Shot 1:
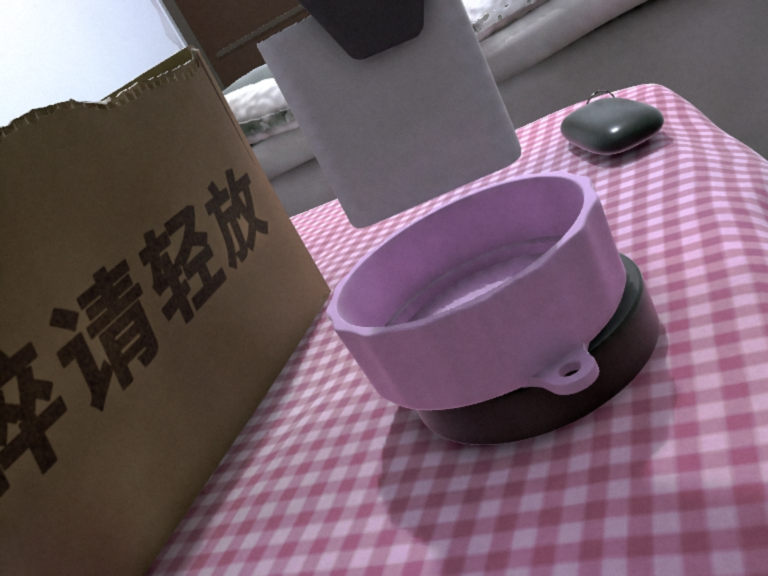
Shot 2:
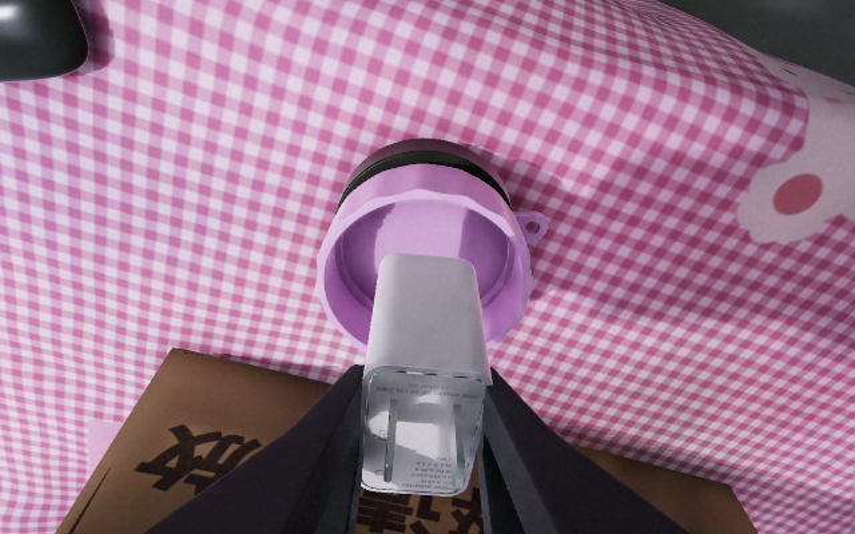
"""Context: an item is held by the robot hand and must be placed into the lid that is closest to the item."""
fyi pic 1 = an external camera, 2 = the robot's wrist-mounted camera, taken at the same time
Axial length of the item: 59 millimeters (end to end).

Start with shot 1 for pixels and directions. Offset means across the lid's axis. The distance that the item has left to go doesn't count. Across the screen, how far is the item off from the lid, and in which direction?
3.0 mm to the right

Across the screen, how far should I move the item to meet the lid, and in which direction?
3.0 mm to the left
